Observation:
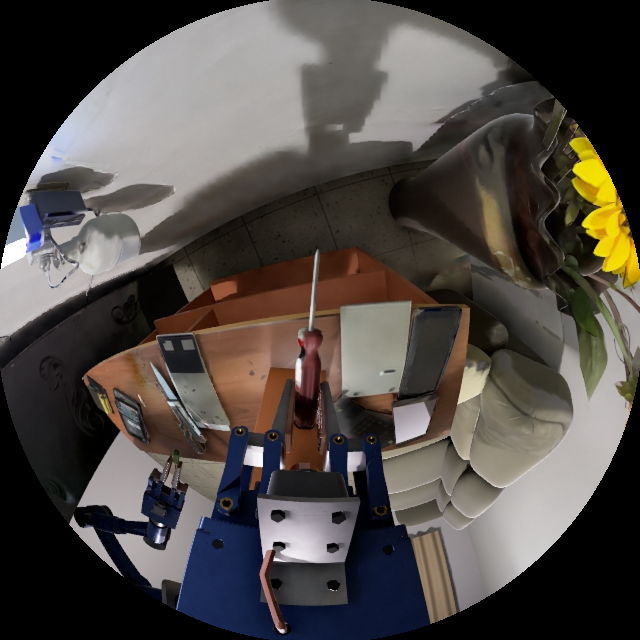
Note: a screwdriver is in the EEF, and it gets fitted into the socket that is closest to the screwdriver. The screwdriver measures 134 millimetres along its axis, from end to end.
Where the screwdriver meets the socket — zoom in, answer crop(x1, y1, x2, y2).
crop(250, 340, 360, 450)
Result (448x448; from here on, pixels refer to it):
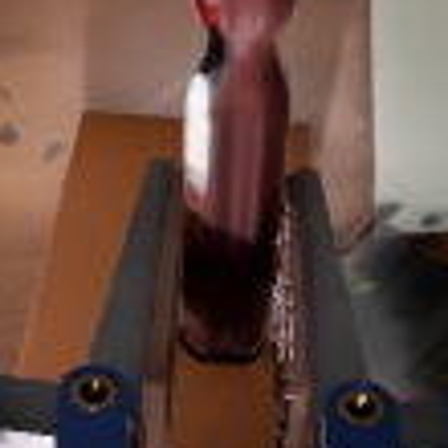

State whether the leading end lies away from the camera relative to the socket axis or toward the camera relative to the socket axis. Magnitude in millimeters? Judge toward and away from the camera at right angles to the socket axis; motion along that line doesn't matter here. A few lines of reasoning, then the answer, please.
Leading end at (225, 325), socket at (227, 324)
Gap along the axis ≈ 4.6 mm
Pushed straight in, it lands at (224, 339)
Its miss has a component of 14.6 px toward the camera
Scale that way ≈ 3.58 px/mm
Offset = 14.6 / 3.58 = 4.1 mm
=> toward, 4.1 mm

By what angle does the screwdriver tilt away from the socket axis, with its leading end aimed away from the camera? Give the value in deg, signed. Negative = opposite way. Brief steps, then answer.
If it were straight, the screwdriver would be seen about 39° from end-on
It's seen about 44° from end-on
Its tail end leans 44 - 39 = 5° away from the camera, so its leading end points toward the camera
=> -5

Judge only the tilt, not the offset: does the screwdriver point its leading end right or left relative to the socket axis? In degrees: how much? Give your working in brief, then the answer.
Leading end at (225, 325)
50 mm back along its center line: (238, 130)
If it were straight, that would be at (234, 143)
The difference has a component of 3.2 px right
At about 5.75 px/mm, that's 3.2 / 5.75 = 0.6 mm
Its tail end leans asin(0.6 / 50) = 1° that way, so its leading end points left
=> left, 1 degree

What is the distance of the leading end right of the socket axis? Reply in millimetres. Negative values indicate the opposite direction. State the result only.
-0.4

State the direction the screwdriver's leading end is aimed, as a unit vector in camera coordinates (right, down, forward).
[-0.08, 0.93, 0.35]
